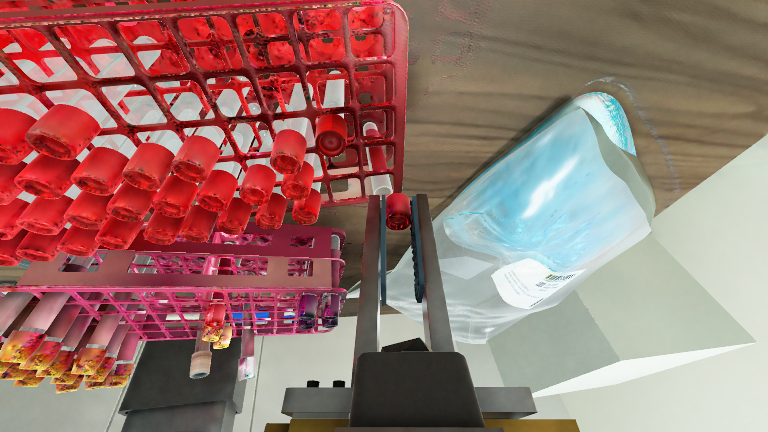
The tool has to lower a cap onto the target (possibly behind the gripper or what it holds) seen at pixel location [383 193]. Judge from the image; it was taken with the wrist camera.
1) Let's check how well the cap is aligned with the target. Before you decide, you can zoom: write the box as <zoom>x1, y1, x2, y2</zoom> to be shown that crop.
<zoom>340, 160, 440, 260</zoom>
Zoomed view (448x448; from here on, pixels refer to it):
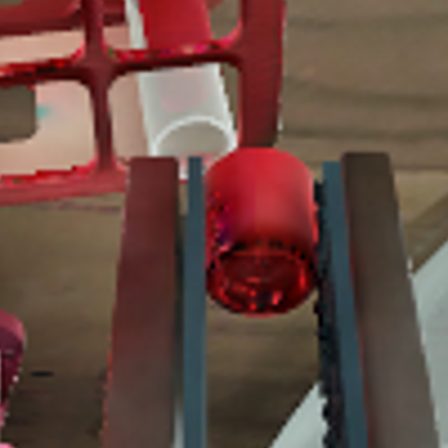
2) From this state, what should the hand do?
Tilt the cap's rear end 9° right, pivoting on its leading end. Shift the cap 6.9 mm left and 3.7 mm closer to the camera. Then guide it straight on.
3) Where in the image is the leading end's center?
(257, 186)
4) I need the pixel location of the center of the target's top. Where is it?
(193, 149)
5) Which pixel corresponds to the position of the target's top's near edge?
(185, 117)
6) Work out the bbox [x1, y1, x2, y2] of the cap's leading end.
[201, 145, 313, 224]
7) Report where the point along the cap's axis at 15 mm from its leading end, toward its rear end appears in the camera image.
(260, 275)
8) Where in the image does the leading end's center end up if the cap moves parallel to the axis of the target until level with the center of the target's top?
(249, 156)
